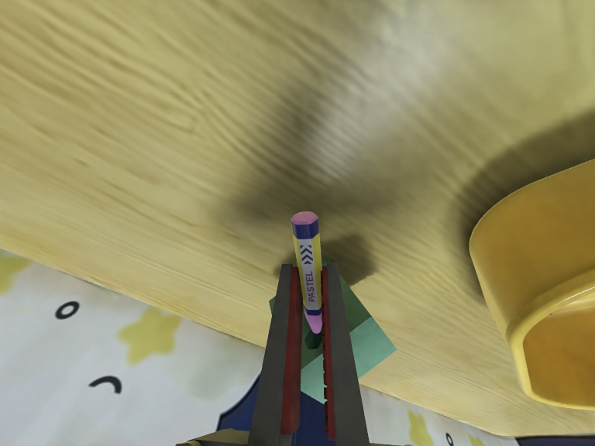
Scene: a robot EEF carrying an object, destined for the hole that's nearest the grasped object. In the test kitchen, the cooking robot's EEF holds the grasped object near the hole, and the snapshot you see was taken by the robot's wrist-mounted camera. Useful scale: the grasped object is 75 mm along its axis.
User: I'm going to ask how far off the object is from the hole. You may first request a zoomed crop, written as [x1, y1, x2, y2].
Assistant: [240, 260, 360, 380]
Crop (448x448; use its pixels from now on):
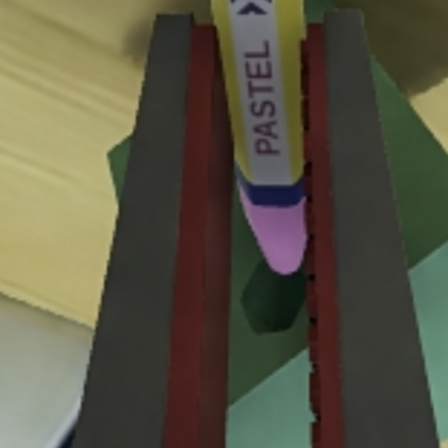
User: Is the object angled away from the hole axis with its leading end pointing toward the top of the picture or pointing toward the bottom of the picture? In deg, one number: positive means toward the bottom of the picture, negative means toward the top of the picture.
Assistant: 23
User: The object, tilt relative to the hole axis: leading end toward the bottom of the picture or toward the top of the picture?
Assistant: down
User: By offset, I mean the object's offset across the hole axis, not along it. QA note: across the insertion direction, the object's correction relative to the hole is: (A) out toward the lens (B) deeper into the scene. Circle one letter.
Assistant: B
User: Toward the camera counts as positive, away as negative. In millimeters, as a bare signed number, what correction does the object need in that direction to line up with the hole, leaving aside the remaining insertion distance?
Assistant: -1
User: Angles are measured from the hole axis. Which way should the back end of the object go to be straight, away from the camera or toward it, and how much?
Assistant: Away from the camera, 14 degrees.
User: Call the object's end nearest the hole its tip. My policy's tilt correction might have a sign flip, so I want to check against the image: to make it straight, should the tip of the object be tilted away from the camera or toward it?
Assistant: The tip should be tilted toward the camera.
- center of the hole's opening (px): (273,293)
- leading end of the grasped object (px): (285,260)
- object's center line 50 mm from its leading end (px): (257,11)
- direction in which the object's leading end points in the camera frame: [0.11, 0.88, 0.47]
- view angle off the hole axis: 38°
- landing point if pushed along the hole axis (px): (295,269)
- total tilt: 27°
